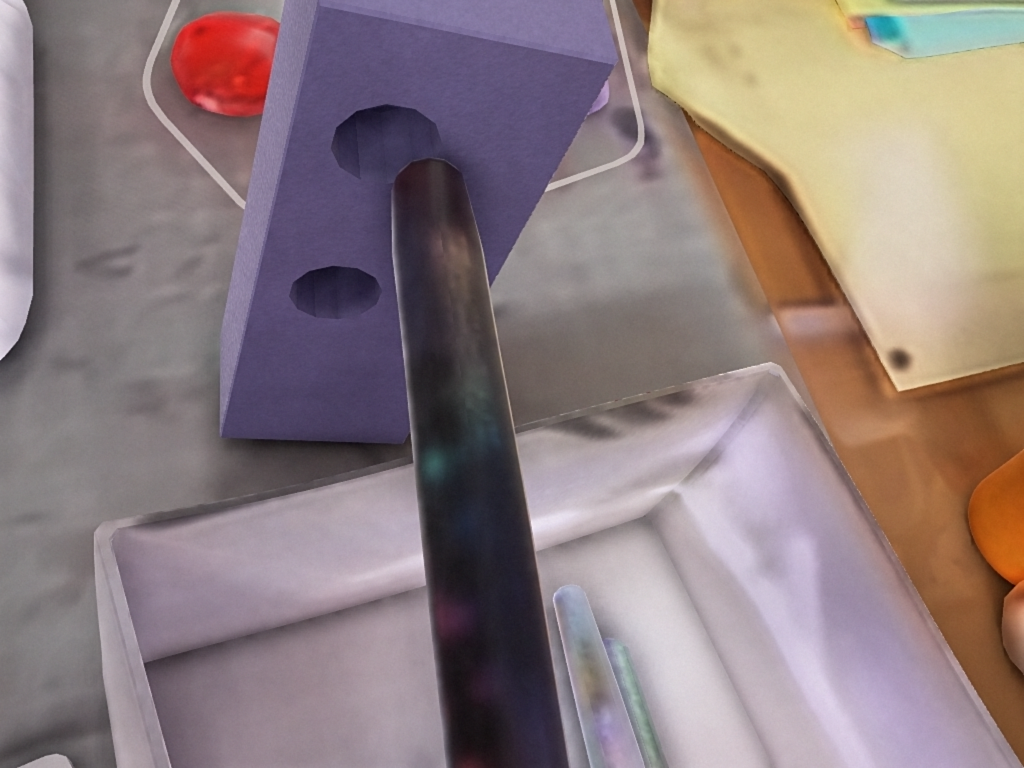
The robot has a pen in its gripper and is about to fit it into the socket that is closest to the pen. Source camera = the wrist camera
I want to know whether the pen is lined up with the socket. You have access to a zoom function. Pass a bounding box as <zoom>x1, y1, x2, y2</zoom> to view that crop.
<zoom>240, 30, 700, 490</zoom>
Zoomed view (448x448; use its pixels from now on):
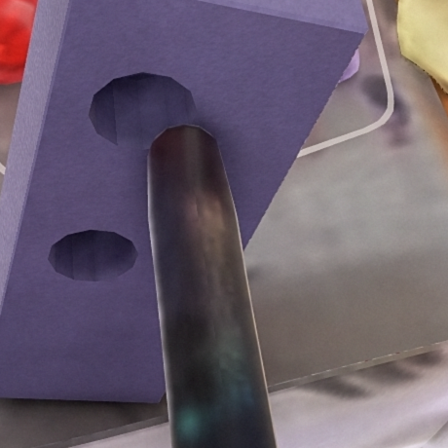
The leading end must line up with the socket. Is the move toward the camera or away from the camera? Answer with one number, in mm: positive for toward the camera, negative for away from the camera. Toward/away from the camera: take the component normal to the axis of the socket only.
+4.5
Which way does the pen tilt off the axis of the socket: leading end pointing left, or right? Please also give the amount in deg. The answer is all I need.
0 degrees
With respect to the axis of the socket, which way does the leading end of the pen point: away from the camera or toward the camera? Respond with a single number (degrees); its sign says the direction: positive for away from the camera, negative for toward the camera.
0
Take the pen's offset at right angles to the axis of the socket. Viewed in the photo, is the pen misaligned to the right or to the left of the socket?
Right
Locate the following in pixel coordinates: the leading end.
(182, 139)
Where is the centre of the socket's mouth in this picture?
(143, 112)
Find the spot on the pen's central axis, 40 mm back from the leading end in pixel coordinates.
(218, 402)
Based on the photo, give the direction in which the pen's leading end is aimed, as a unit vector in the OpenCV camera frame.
[-0.15, -0.86, 0.49]
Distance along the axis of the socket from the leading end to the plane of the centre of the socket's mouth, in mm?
1.2 mm
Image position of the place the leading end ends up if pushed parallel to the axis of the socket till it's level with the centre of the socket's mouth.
(181, 132)
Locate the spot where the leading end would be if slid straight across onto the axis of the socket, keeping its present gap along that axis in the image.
(143, 119)
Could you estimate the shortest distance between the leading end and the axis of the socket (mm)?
6.5 mm
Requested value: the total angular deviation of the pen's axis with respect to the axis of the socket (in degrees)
0 degrees
